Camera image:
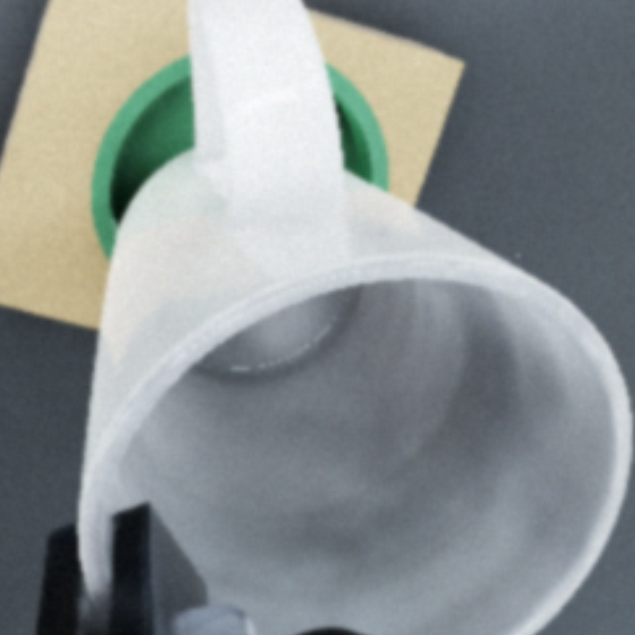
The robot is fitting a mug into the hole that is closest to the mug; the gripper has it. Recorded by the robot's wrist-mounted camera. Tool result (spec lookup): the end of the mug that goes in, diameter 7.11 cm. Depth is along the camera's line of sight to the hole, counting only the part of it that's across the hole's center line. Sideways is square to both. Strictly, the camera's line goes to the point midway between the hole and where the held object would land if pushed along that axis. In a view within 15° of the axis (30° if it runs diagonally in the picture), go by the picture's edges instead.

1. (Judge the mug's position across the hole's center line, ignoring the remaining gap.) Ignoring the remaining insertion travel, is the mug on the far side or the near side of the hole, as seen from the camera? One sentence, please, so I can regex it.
It is on the far side.

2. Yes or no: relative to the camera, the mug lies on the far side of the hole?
Yes

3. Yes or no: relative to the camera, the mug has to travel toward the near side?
Yes

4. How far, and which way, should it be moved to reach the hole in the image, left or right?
10 mm right

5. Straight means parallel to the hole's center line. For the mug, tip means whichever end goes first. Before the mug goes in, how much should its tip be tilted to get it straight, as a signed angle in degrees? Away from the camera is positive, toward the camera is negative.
-5°
